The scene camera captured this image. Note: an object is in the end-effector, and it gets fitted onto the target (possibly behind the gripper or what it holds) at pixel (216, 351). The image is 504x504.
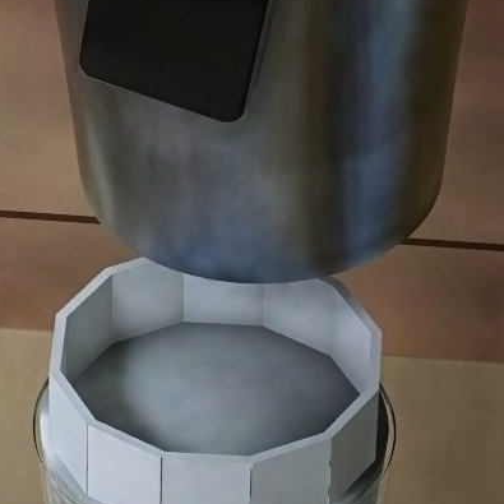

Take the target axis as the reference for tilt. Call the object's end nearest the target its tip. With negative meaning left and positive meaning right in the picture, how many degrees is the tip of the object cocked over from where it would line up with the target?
1.5°

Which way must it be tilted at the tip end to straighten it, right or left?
left
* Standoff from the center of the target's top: 12.6 mm

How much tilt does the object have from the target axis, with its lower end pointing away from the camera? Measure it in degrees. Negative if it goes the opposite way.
0.0
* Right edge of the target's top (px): (386, 357)
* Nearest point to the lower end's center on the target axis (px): (218, 277)
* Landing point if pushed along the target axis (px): (258, 241)
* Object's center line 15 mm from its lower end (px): (260, 78)
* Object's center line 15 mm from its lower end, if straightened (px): (263, 78)
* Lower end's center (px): (260, 168)

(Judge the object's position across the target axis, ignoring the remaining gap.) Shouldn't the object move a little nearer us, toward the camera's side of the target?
Yes
